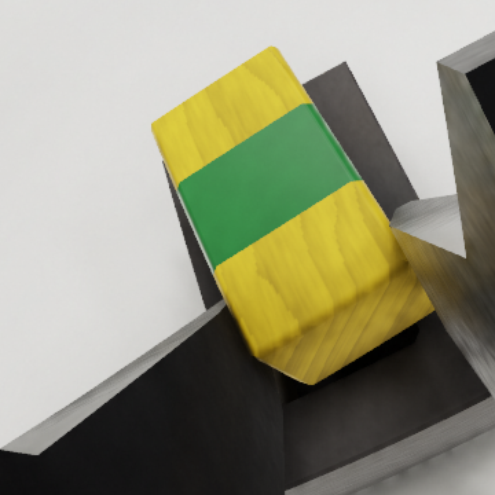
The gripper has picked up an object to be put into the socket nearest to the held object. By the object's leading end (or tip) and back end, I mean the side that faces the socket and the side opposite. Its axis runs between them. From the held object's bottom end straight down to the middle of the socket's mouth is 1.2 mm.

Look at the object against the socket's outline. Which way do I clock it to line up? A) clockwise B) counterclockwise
A
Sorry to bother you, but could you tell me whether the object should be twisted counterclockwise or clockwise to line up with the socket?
Clockwise
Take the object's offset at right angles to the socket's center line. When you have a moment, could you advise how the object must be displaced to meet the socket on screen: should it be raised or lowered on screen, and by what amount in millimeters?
Lowered, 2 mm
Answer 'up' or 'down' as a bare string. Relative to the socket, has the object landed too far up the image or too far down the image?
up
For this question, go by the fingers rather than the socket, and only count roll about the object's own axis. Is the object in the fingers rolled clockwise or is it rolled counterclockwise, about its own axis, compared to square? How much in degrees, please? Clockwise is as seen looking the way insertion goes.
counterclockwise, 6.1°
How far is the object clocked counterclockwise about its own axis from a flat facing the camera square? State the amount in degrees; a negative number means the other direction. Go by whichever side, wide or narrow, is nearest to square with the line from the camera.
-11.6
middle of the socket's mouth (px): (299, 252)
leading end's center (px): (311, 238)
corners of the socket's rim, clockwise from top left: (199, 180), (318, 116), (423, 338), (277, 407)
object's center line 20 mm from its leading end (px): (265, 188)
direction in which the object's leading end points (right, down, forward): [0.29, 0.50, 0.82]
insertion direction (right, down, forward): [0.30, 0.49, 0.82]
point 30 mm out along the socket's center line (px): (219, 176)
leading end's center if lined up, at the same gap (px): (296, 250)
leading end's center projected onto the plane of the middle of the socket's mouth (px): (313, 240)
